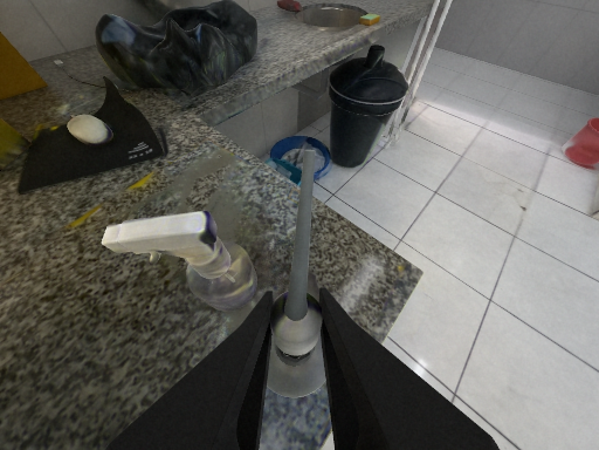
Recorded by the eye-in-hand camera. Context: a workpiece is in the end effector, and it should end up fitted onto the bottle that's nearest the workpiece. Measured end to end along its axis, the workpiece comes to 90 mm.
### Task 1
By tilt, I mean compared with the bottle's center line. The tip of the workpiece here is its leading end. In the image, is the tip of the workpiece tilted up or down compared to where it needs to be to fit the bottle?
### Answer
down
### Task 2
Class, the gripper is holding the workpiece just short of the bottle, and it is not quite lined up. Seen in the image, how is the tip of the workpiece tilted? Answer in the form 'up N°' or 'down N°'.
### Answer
down 14.1°
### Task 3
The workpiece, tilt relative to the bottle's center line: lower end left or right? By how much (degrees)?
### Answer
0.9° right
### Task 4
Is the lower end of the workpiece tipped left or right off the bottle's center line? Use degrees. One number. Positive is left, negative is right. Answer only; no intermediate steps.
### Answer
-0.9
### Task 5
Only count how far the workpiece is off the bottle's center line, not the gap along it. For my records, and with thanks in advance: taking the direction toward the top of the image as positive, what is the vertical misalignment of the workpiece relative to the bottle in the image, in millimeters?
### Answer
+5.0 mm
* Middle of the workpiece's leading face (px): [296, 328]
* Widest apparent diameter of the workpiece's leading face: 50 px
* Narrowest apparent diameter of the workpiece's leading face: 47 px
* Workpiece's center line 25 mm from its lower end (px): [296, 307]
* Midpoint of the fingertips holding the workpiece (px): [296, 298]
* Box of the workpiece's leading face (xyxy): [272, 305, 319, 355]
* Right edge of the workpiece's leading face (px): [319, 328]
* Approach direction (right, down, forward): [-0.03, 0.53, 0.85]
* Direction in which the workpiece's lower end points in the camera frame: [-0.01, 0.72, 0.69]
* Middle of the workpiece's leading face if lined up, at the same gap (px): [295, 339]
